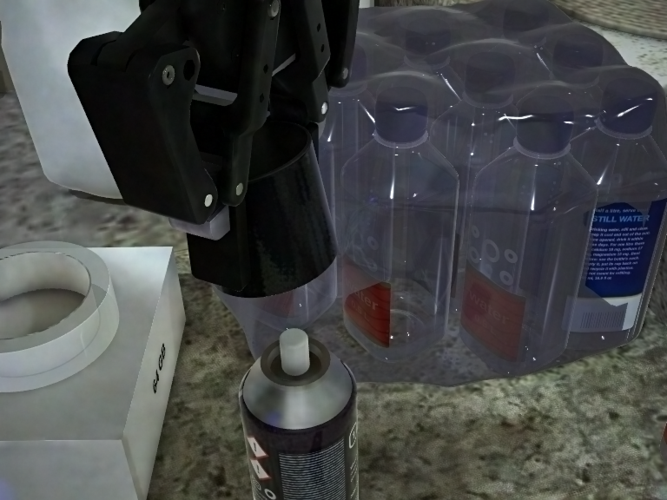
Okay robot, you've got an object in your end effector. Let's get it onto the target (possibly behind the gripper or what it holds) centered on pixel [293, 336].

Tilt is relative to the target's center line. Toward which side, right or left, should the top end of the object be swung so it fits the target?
right
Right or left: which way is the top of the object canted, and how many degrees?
Left, 10 degrees
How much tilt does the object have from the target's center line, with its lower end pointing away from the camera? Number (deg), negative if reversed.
-6
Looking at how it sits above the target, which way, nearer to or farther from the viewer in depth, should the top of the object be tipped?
Toward the viewer
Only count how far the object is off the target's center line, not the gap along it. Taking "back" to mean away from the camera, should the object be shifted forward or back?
forward
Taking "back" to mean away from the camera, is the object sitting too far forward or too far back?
too far back
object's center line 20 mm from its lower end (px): (261, 215)
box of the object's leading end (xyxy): [209, 223, 338, 298]
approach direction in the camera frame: [0.02, 0.79, 0.61]
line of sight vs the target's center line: 47 deg
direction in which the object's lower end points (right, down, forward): [0.20, 0.83, 0.52]
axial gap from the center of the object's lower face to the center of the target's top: 37.1 mm
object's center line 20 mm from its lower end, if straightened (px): (269, 216)
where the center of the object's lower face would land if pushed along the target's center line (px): (279, 327)
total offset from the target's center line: 8.2 mm
